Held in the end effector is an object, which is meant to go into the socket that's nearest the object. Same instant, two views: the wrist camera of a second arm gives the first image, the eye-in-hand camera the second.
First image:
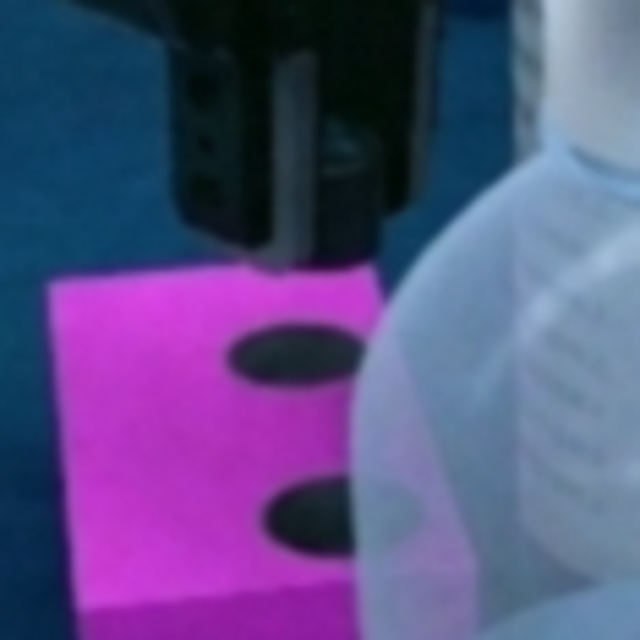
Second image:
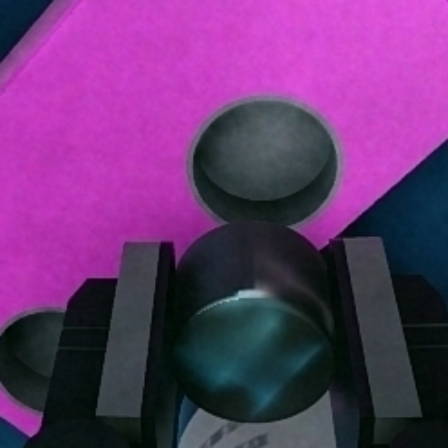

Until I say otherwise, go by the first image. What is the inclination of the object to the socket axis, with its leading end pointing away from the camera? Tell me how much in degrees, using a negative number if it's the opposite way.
+3
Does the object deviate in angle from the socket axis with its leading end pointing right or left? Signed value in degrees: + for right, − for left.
-3
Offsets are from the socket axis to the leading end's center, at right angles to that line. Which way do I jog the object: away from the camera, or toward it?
away
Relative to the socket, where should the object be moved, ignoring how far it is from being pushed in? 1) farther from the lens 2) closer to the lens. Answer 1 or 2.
1
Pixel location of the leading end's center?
x=313, y=241
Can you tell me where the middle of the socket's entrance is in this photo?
x=297, y=354
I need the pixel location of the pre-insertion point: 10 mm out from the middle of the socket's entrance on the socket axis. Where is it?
x=293, y=301
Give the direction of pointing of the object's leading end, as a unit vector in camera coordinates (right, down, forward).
[-0.09, 0.81, 0.58]
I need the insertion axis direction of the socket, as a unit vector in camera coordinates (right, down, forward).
[-0.02, 0.83, 0.56]
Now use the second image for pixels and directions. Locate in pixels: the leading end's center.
x=251, y=284
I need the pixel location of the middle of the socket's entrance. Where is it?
x=264, y=167
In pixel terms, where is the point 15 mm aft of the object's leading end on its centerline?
x=253, y=350
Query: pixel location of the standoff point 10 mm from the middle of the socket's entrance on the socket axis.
x=265, y=195
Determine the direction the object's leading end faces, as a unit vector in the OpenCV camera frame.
[0.09, -0.55, 0.83]
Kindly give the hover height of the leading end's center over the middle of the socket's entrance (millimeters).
24.0 mm
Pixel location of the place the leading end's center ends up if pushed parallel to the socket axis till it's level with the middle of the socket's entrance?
x=249, y=208
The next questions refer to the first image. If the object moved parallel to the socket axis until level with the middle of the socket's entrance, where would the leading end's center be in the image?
x=322, y=371
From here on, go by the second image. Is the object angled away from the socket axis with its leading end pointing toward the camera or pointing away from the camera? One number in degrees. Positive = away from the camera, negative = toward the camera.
-4
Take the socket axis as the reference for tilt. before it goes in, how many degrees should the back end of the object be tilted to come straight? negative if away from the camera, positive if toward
+4°
